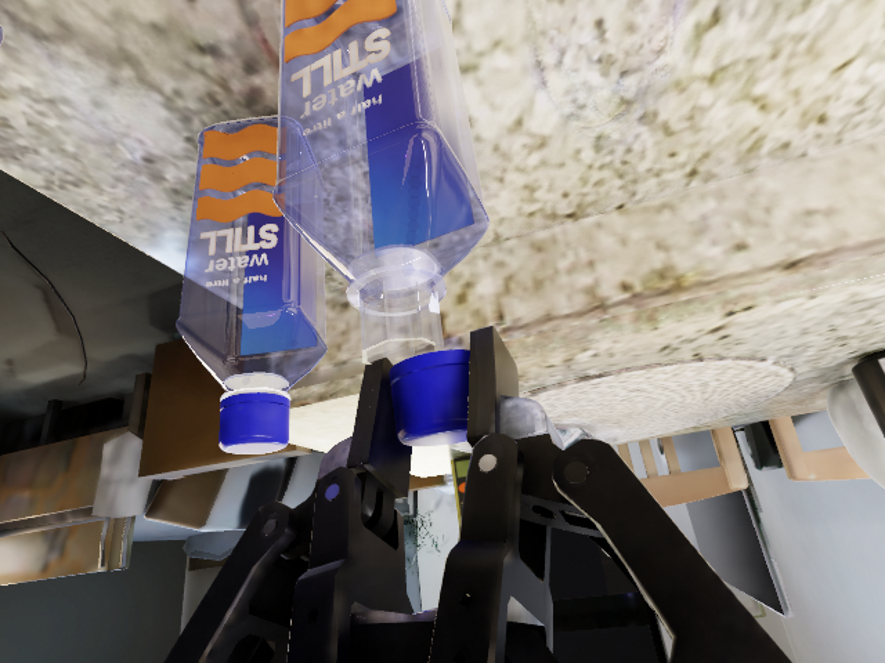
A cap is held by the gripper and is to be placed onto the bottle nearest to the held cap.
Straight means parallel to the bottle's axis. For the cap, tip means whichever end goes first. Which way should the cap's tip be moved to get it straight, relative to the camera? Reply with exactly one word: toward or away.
away

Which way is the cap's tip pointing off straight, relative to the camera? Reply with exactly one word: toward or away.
toward

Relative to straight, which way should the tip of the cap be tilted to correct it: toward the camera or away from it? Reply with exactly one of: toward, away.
away

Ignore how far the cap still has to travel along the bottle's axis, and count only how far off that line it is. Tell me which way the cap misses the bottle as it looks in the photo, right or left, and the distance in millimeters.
Right, 10.8 millimeters

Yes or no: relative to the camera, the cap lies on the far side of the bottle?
Yes
